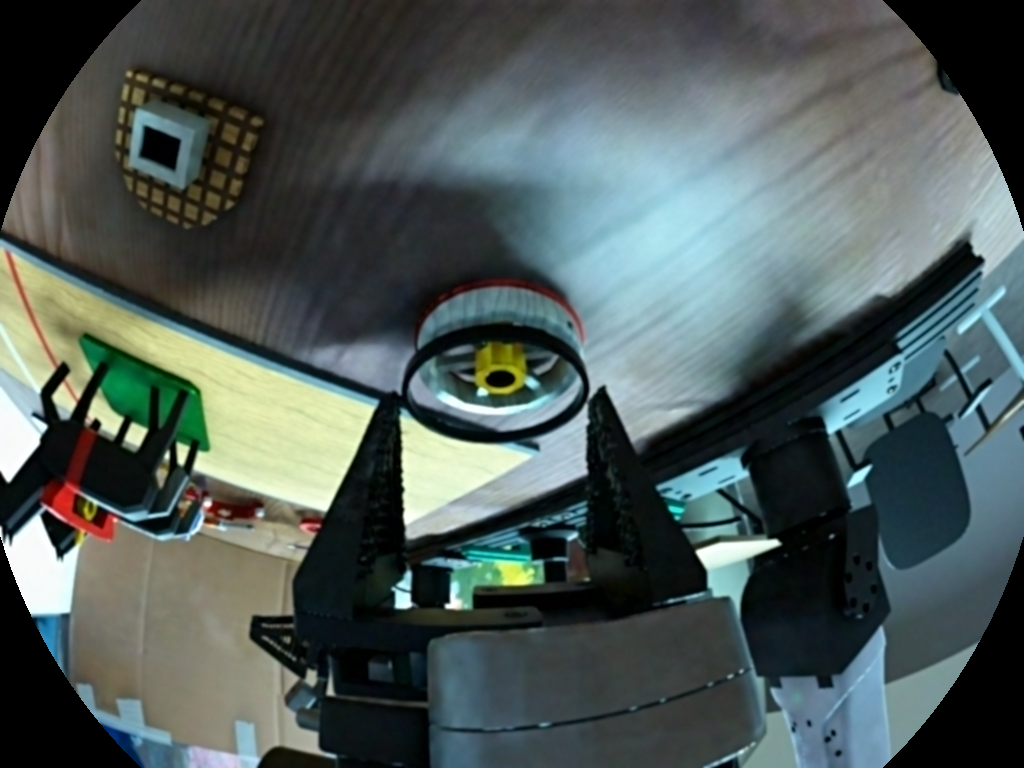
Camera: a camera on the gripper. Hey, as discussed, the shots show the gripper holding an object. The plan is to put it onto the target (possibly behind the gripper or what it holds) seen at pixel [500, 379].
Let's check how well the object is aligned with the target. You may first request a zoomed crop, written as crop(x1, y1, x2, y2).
crop(330, 190, 650, 510)
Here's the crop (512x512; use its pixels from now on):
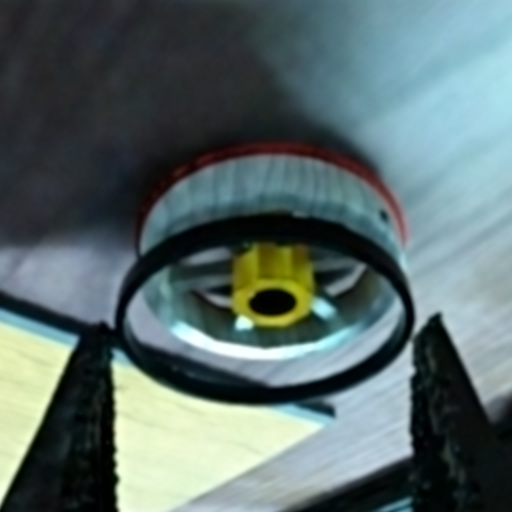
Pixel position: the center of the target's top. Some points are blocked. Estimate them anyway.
[273, 303]
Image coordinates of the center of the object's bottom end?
[264, 319]
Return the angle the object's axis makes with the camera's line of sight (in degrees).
54.6
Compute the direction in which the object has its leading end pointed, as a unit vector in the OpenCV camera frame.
[-0.05, -0.81, 0.59]
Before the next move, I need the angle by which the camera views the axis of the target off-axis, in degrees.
53.1
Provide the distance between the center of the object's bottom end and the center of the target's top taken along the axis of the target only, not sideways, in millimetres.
2
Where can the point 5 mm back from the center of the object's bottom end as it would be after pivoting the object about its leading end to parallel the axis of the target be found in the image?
[265, 336]
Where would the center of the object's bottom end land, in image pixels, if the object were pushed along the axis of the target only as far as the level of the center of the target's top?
[264, 313]
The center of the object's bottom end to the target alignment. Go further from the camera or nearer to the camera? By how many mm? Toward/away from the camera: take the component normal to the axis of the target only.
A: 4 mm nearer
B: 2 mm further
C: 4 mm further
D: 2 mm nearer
A
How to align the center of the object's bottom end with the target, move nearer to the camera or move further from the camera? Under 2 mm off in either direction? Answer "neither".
Nearer
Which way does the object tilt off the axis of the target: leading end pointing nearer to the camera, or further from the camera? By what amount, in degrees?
0.1° further
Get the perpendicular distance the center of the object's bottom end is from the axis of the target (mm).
5
